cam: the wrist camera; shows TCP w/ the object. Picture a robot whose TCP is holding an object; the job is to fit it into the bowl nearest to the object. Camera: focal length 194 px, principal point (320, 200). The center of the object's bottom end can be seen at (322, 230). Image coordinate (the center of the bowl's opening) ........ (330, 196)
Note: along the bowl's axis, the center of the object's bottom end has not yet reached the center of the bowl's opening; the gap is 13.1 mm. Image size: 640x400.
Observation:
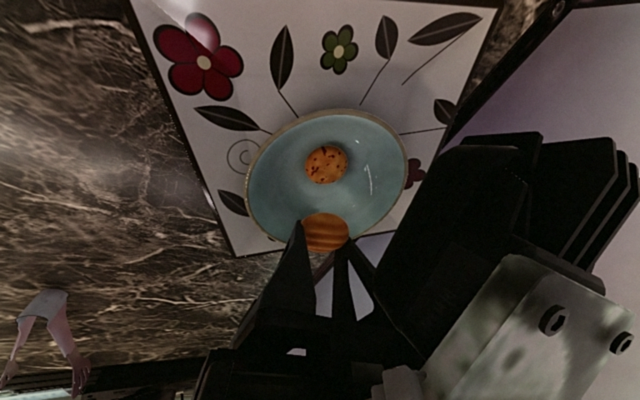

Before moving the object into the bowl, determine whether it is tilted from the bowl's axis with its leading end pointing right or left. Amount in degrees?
11° right
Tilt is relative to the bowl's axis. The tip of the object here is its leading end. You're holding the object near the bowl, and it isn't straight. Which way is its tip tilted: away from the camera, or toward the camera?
away
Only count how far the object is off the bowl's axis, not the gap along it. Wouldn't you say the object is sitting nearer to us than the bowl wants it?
No
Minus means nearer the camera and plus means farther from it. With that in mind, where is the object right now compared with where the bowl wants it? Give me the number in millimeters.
+18.4 mm
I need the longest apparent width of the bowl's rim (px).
160
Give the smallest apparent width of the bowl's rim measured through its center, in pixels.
123
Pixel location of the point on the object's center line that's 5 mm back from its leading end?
(323, 235)
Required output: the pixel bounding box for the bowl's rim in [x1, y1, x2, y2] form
[248, 115, 402, 246]
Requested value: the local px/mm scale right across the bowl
1.3
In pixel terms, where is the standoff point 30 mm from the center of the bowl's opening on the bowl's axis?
(342, 224)
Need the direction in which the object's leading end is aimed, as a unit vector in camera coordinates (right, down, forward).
[-0.03, -0.62, 0.78]
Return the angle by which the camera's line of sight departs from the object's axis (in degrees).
47
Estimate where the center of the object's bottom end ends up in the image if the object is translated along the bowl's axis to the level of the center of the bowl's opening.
(319, 218)
